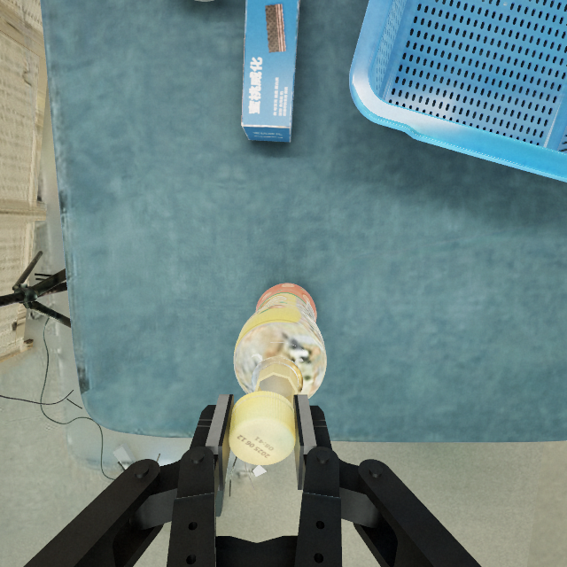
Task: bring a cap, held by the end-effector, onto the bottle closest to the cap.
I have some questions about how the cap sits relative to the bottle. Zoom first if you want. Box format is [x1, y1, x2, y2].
[180, 320, 310, 450]
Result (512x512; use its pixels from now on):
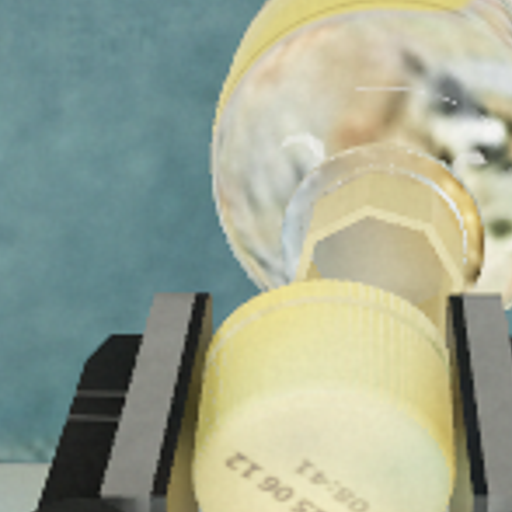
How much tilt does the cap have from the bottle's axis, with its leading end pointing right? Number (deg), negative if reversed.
-6
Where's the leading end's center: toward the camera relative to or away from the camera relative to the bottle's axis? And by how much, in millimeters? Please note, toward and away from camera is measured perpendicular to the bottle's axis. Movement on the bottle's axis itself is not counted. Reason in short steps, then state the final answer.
Leading end at [328, 373], bottle at [376, 288]
Gap along the axis ≈ 28.0 mm
Pushed straight on, it lands at [347, 271]
Its miss has a component of 11.9 px toward the camera
Scale that way ≈ 6.46 px/mm
Offset = 11.9 / 6.46 = 1.8 mm
Final answer: toward, 1.8 mm
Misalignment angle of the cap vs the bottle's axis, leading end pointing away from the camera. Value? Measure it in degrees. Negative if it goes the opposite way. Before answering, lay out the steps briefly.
If it were straight, the cap would be seen about 30° from end-on
It's seen about 46° from end-on
Its back end leans 46 - 30 = 16° away from the camera, so its leading end points toward the camera
Final answer: -16
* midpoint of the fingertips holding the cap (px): [327, 387]
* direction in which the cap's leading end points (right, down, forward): [-0.02, -0.42, 0.91]
